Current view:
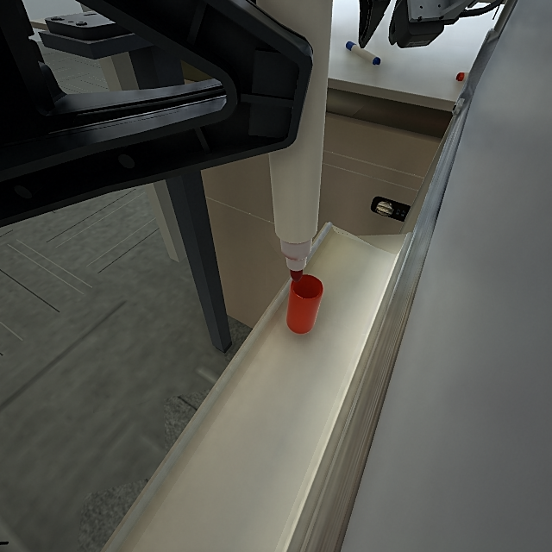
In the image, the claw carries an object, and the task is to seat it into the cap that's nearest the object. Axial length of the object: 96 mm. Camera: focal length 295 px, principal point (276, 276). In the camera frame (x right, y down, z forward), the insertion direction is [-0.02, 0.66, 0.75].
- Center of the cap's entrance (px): (306, 286)
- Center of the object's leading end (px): (296, 280)
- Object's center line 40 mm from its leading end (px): (295, 156)
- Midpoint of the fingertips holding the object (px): (294, 79)
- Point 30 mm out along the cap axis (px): (319, 208)
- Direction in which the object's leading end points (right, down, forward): [0.06, 0.66, 0.75]
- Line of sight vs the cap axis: 40°
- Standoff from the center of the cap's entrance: 3 mm
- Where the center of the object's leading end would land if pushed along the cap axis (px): (295, 287)
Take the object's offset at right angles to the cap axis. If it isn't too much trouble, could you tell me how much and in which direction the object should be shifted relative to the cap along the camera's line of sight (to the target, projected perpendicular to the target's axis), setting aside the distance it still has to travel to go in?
1 mm away from the camera
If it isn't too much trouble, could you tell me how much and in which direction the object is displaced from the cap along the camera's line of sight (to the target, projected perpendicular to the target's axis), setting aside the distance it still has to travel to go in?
1 mm toward the camera
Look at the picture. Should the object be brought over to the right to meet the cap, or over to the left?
right
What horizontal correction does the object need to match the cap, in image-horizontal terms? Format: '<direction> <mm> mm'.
right 3 mm
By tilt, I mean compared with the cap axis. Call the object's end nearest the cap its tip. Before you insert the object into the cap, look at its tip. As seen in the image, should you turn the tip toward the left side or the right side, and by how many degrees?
The left side, 4 degrees
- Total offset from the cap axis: 4 mm
